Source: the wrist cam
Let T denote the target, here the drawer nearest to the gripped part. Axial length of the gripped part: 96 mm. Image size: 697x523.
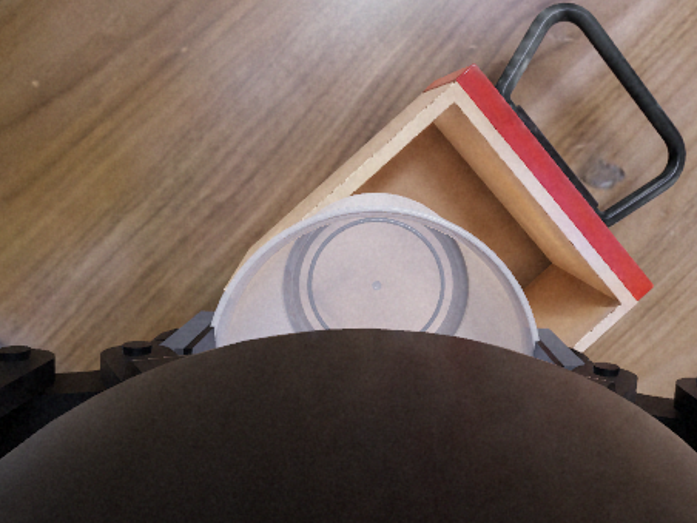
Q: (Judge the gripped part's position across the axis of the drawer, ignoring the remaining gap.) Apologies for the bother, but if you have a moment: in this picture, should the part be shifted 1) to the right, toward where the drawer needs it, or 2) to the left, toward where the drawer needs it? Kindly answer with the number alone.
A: 1

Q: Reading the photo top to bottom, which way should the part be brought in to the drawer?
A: Toward the bottom

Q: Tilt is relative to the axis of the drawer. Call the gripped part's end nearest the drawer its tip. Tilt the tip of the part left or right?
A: Left

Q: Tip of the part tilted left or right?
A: Right
